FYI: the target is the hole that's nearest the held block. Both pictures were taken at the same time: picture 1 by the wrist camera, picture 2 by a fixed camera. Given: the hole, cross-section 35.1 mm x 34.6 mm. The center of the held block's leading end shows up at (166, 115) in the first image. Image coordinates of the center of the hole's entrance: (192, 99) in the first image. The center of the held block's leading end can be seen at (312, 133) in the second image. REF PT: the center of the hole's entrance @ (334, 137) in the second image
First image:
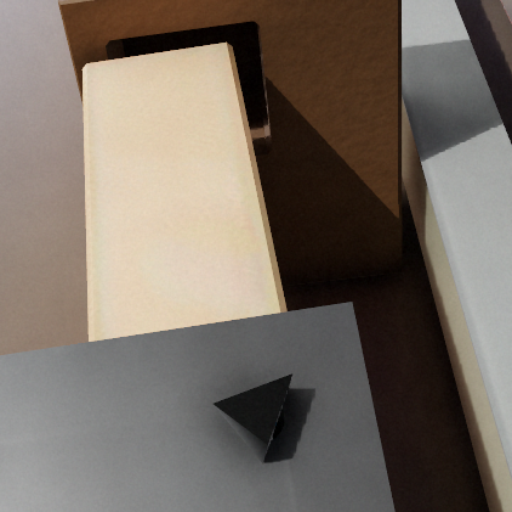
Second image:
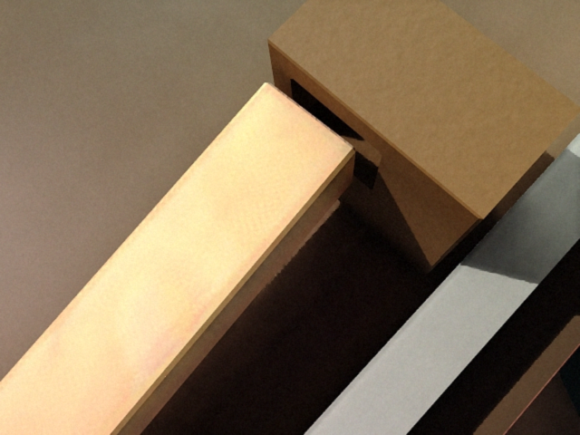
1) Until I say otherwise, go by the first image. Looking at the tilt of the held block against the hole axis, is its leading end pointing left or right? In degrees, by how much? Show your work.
Leading end at (166, 115)
50 mm back along its center line: (183, 258)
If it were straight, that would be at (168, 252)
The difference has a component of 15.1 px right
At about 5.02 px/mm, that's 15.1 / 5.02 = 3.0 mm
Its rear end leans asin(3.0 / 50) = 3° that way, so its leading end points left
Final answer: 3° left
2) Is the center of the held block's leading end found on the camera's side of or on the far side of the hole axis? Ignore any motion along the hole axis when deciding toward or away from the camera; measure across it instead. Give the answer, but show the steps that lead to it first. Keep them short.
The first image: leading end at (166, 115), hole at (192, 99)
The second image: leading end at (312, 133), hole at (334, 137)
Let g be the gap along the axis, d the offset away from the first image's camera, and s the offset to the right in the first image
s ≈ -5.9 mm
In the first image it looks 3.3 mm out along the axis: 0.52 g + 0.86 d + 0.02 s = 3.3
In the second image it looks 3.6 mm out along the axis: 0.96 g + 0.28 d - 0.03 s = 3.6
Solving: g = 2.9 mm, d = 2.2 mm
Final answer: far side
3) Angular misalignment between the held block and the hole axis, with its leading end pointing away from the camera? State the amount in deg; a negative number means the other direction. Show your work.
Leading end at (166, 115)
50 mm back along its center line: (183, 258)
If it were straight, that would be at (168, 252)
The difference has a component of 6.8 px away from the camera
At about 3.92 px/mm, that's 6.8 / 3.92 = 1.7 mm
Its rear end leans asin(1.7 / 50) = 2° that way, so its leading end points towards the camera
Final answer: -2
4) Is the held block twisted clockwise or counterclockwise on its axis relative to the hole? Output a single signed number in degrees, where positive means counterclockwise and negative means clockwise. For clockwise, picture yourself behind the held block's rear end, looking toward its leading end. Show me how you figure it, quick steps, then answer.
Across its leading end, its midline runs from (95, 126) to (238, 105)
Matched to the hole, that would run from (95, 127) to (238, 104)
So it's rolled about 1° clockwise
Final answer: -1
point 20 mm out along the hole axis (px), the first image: (194, 148)
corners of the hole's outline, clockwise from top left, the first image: (104, 41), (259, 20), (272, 153), (131, 171)
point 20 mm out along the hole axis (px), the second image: (289, 184)
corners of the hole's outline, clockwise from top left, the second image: (290, 76), (382, 154), (372, 191), (295, 124)
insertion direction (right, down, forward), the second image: [0.69, -0.71, 0.15]
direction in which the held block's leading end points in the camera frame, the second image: [0.64, -0.76, 0.12]
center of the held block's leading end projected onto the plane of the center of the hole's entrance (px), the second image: (319, 127)
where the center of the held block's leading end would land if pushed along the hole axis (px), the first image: (166, 109)
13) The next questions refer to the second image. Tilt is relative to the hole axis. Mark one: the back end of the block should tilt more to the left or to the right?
left
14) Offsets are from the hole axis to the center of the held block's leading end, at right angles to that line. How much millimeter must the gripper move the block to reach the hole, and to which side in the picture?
5.6 mm to the right
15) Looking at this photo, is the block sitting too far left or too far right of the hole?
It's sitting too far left.
